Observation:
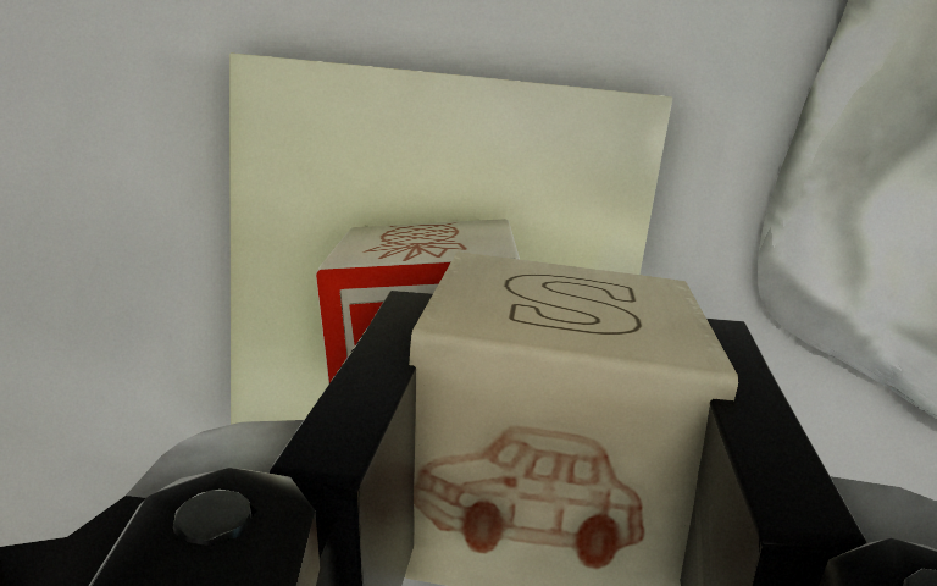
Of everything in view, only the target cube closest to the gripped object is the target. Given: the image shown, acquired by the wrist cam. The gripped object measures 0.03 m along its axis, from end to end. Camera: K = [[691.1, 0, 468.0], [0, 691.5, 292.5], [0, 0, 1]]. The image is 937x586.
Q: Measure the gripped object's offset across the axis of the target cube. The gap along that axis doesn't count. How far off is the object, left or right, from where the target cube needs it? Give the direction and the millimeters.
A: 18.6 mm right
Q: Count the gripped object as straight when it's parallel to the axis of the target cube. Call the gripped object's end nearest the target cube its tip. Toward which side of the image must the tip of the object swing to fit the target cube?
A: Left
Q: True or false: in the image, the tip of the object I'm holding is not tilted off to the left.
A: True
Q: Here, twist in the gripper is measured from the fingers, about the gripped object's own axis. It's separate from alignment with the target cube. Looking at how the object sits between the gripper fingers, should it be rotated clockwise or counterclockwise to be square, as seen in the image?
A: Counterclockwise
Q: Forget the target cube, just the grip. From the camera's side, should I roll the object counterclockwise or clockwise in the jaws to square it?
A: counterclockwise
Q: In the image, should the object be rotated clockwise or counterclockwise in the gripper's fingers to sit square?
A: counterclockwise
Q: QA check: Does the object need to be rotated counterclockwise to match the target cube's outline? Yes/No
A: Yes
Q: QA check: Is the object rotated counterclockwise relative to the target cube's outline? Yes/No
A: No
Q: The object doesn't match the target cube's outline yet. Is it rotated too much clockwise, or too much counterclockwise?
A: It's rotated too much clockwise.
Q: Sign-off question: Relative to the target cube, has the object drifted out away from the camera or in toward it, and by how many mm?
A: In toward the camera, 0.9 mm
